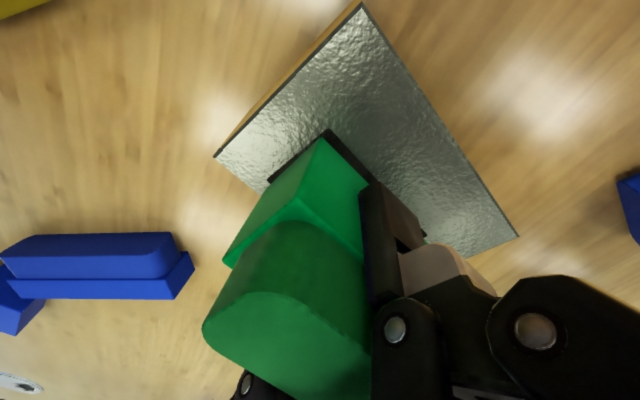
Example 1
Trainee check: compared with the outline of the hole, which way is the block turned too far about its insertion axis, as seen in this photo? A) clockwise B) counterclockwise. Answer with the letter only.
B

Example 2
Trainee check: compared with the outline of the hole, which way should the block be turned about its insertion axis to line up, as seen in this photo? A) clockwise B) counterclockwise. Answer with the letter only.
A

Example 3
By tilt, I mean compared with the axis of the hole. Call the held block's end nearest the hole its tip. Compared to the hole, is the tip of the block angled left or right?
Right.

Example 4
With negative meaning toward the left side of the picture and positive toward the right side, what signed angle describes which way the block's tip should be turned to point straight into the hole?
-4°

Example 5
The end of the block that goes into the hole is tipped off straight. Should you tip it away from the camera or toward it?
toward

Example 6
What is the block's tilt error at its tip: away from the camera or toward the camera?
The tip is off by 5° away from the camera.
